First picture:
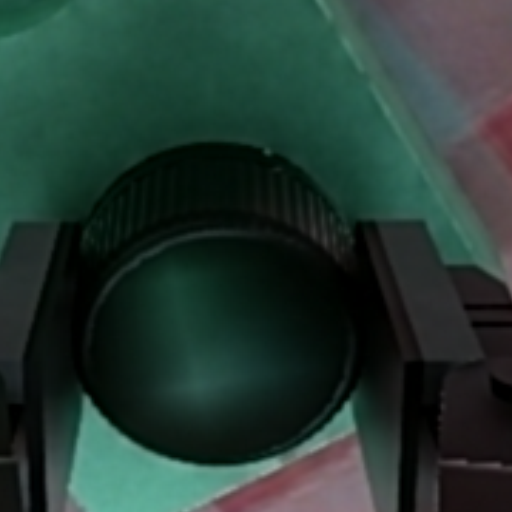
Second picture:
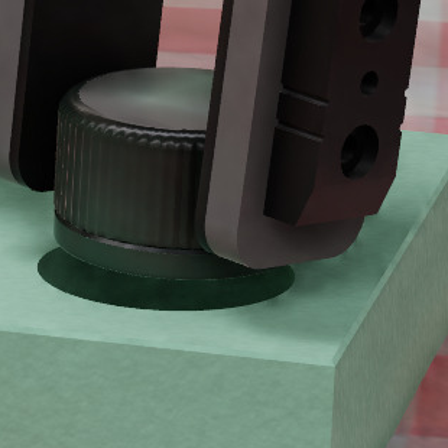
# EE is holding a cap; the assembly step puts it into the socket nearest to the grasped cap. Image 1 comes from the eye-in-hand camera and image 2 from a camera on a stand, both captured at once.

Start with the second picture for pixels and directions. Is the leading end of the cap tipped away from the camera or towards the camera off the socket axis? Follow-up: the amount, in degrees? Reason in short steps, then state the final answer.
If it were straight, the cap would be seen about 73° from end-on
It's seen about 72° from end-on
Its tail end leans 73 - 72 = 1° towards the camera, so its leading end points away from the camera
So: 1° away
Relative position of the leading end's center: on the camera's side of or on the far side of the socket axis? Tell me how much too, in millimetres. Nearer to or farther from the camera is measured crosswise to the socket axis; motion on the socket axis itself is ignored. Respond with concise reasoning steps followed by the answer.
The second picture: leading end at x=178, y=240, socket at x=166, y=271
The first picture: leading end at x=217, y=270, socket at x=215, y=269
Let g be the gap along the axis, d the offset away from the second picture's camera, and s the offset to the right in the second picture
s ≈ 1.3 mm
In the second picture it looks 3.7 mm out along the axis: 0.95 g + 0.3 d = 3.7
In the first picture it looks 0.1 mm out along the axis: 0.45 g - 0.63 d - 0.63 s = 0.1
Solving: g = 3.6 mm, d = 1.1 mm
So: 1.1 mm to the far side
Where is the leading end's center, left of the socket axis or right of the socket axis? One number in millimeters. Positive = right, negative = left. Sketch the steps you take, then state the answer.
Leading end at x=178, y=240, socket at x=166, y=271
Gap along the axis ≈ 3.6 mm
Pushed straight in, it lands at x=177, y=268
Its miss has a component of 11.2 px right
Scale that way ≈ 8.45 px/mm
Offset = 11.2 / 8.45 = 1.3 mm
So: 1.3
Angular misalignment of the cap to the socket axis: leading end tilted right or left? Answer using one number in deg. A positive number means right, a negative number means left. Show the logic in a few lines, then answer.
Leading end at x=178, y=240
10 mm back along its center line: x=182, y=159
If it were straight, that would be at x=182, y=158
The difference has a component of 0.6 px right
At about 8.51 px/mm, that's 0.6 / 8.51 = 0.1 mm
Its tail end leans asin(0.1 / 10) = 1° that way, so its leading end points left
So: -1
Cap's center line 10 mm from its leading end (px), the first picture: x=218, y=315
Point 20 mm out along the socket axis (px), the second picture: x=173, y=108
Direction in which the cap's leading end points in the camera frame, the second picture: [-0.05, 0.94, 0.33]
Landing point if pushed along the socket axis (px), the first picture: x=217, y=255
